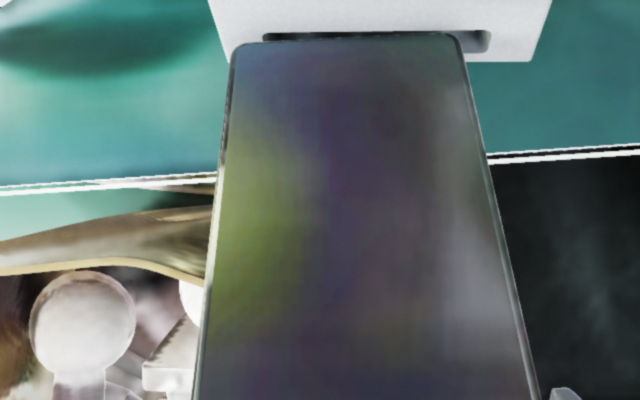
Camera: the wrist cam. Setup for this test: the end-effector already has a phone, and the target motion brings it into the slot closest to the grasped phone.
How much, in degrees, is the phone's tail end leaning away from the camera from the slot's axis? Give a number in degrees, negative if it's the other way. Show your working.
Leading end at [344, 46]
50 mm back along its center line: [351, 170]
If it were straight, that would be at [338, 187]
The difference has a component of 14.8 px towards the camera
At about 1.76 px/mm, that's 14.8 / 1.76 = 8.4 mm
Its tail end leans asin(8.4 / 50) = 10° that way, so its leading end points away from the camera
Answer: -10

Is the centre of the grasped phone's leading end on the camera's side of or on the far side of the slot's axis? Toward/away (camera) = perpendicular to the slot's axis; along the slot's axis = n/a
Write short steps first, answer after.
Leading end at [344, 46], slot at [374, 43]
Gap along the axis ≈ 3.4 mm
Pushed straight in, it lands at [344, 38]
Its miss has a component of 4.2 px towards the camera
Scale that way ≈ 2.14 px/mm
Offset = 4.2 / 2.14 = 2.0 mm
Answer: Camera's side

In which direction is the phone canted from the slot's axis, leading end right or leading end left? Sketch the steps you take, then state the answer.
Leading end at [344, 46]
50 mm back along its center line: [351, 170]
If it were straight, that would be at [338, 187]
The difference has a component of 12.8 px right
At about 3.67 px/mm, that's 12.8 / 3.67 = 3.5 mm
Its tail end leans asin(3.5 / 50) = 4° that way, so its leading end points left
Answer: Left
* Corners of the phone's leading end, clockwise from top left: [237, 40], [452, 29], [449, 52], [241, 63]
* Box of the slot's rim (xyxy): [260, 29, 492, 55]
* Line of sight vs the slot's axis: 49°
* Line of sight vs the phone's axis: 40°
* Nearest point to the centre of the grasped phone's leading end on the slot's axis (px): [374, 51]
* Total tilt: 10°
